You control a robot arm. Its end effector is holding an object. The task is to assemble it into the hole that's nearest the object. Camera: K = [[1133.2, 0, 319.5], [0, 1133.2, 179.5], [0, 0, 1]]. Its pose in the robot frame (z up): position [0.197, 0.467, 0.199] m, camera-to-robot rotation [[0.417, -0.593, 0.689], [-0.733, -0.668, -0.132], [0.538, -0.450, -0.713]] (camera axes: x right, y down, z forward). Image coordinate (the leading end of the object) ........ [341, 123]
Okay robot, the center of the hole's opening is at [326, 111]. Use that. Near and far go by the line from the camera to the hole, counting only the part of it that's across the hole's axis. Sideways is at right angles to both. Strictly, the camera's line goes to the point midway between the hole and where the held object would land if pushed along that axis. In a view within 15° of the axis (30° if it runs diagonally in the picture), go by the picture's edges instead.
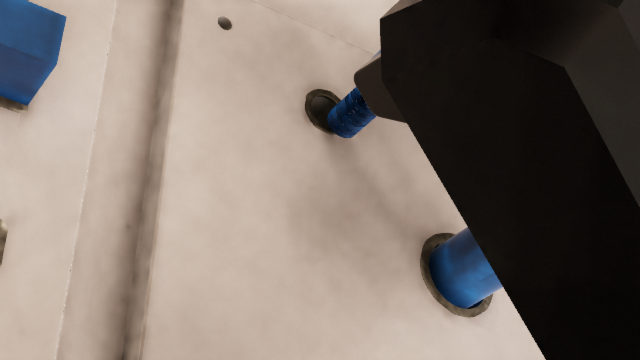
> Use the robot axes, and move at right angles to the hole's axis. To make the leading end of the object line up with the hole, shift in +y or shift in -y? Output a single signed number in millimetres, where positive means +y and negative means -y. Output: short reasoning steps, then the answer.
Move down in the image ≈ -4.4 mm, along [-0.14, -0.99, 0.00]
Move away from the camera ≈ 1.3 mm, along [0.99, -0.14, 0.00]
y: -4.4 × -0.99 + 1.3 × -0.14 = 4.2 mm
Answer: 4.2
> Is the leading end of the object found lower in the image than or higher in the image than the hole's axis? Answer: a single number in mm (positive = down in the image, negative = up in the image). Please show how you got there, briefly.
Leading end at [341, 123], hole at [326, 111]
Gap along the axis ≈ 2.3 mm
Pushed straight in, it lands at [336, 128]
Its miss has a component of 18.8 px down in the image
Scale that way ≈ 4.23 px/mm
Offset = 18.8 / 4.23 = 4.4 mm
Answer: 4.4
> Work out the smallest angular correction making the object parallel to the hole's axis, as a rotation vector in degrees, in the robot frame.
[1, 0, 0]
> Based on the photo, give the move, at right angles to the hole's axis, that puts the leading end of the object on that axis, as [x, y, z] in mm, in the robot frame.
[1.9, 4.2, 0.0]
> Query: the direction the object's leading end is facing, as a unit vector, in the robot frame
[-0.01, -0.01, -1.00]
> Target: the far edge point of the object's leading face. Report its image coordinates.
[350, 115]
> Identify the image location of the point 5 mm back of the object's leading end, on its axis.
[353, 112]
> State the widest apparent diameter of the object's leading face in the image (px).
35
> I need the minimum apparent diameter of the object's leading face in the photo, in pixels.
23
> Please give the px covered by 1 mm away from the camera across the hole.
2.9
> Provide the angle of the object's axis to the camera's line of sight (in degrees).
48
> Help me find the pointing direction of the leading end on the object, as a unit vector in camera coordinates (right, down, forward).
[-0.53, 0.46, 0.71]
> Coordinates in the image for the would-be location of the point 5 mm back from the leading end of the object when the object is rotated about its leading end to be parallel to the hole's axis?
[353, 113]
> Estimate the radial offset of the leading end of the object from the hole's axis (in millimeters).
4.6
